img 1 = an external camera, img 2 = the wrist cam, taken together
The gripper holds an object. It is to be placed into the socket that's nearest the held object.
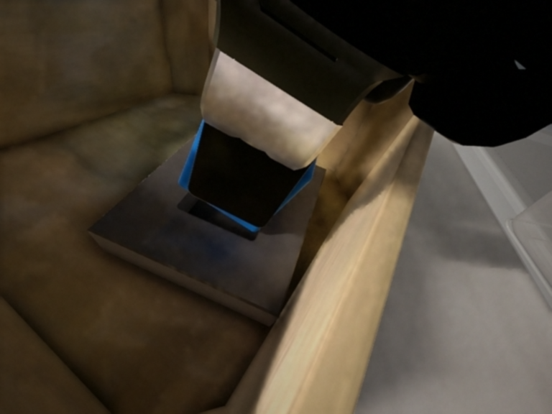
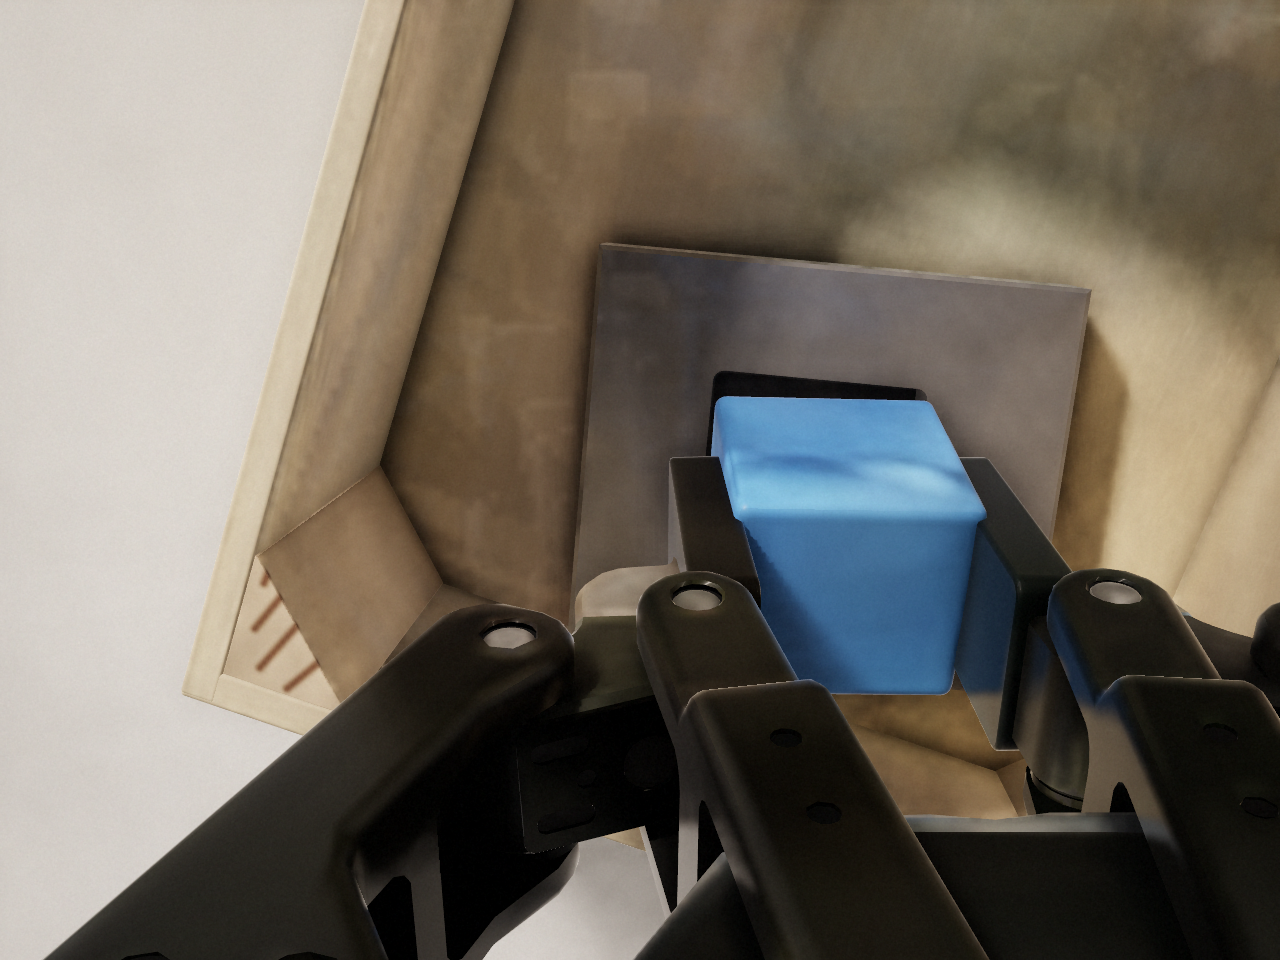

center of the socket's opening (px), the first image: (234, 194)
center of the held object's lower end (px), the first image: (235, 183)
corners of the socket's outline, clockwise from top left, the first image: (220, 156), (283, 183), (253, 242), (174, 207)
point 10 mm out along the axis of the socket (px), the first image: (237, 174)
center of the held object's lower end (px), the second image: (813, 484)
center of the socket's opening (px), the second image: (809, 478)
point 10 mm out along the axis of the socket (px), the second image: (814, 493)
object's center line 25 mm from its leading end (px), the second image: (844, 587)
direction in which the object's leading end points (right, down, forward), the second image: [-0.04, -0.50, 0.86]
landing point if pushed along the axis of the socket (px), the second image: (810, 476)
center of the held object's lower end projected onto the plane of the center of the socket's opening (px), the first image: (234, 193)
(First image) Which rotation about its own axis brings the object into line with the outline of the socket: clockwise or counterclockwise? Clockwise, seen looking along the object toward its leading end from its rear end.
clockwise
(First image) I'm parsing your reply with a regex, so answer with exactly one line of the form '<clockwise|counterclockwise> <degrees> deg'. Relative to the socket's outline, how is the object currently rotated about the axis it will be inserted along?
counterclockwise 2 deg
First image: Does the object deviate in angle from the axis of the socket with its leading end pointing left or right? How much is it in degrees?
left, 19°
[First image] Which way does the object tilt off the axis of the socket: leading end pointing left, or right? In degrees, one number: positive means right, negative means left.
-19
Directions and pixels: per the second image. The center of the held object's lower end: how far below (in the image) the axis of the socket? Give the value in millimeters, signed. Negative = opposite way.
-0.3
